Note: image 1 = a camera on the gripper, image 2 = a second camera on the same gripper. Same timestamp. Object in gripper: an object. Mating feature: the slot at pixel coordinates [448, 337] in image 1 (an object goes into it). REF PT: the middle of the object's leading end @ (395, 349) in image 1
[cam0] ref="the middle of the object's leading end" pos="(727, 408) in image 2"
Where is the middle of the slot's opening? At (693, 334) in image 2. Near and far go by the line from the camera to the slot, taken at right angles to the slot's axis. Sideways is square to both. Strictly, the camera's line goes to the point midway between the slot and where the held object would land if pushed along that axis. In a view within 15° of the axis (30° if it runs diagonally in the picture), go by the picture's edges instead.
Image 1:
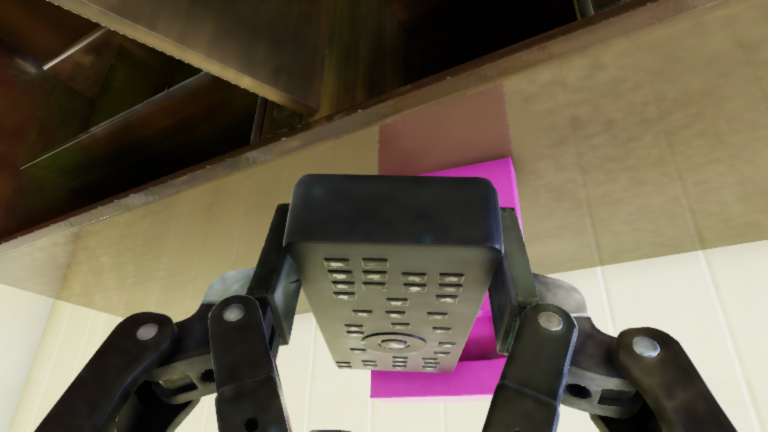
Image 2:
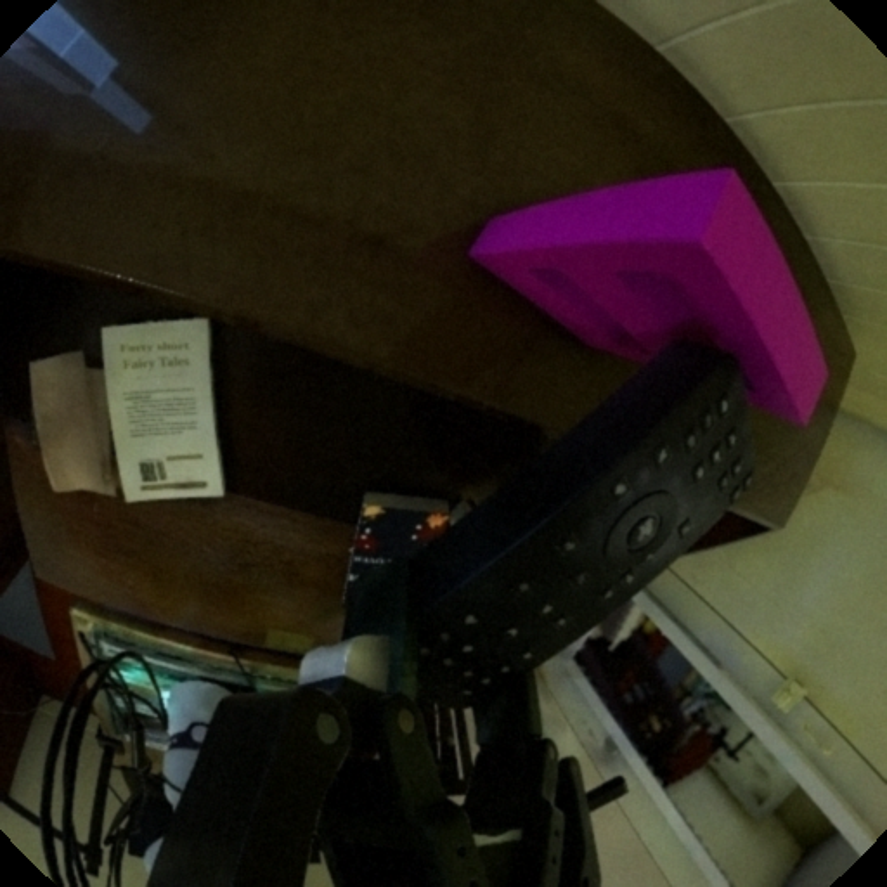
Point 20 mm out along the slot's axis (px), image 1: (437, 327)
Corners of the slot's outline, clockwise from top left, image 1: (394, 317), (504, 308), (509, 359), (394, 365)
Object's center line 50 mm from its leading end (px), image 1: (394, 315)
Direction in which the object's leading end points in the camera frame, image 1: [0.02, 0.52, 0.85]
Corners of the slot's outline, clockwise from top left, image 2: (609, 269), (674, 273), (758, 393), (703, 373)
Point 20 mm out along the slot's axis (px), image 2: (663, 390)
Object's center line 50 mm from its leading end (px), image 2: (619, 511)
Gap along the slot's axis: 10.2 mm
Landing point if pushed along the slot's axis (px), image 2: (740, 382)
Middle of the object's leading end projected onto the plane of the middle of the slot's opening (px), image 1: (402, 353)
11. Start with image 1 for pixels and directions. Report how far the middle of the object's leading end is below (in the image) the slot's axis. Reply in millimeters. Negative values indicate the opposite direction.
6.1
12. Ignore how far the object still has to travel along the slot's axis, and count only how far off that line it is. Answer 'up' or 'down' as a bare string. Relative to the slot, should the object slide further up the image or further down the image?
up
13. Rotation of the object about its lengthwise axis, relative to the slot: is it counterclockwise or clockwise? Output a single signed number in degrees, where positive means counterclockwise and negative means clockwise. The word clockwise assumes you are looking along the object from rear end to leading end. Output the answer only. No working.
-1
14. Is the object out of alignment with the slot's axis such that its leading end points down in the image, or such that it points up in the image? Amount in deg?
Down, 3°
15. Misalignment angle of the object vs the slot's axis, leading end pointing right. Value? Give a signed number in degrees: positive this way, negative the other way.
-20
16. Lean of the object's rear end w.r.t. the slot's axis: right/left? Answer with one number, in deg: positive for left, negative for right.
-20
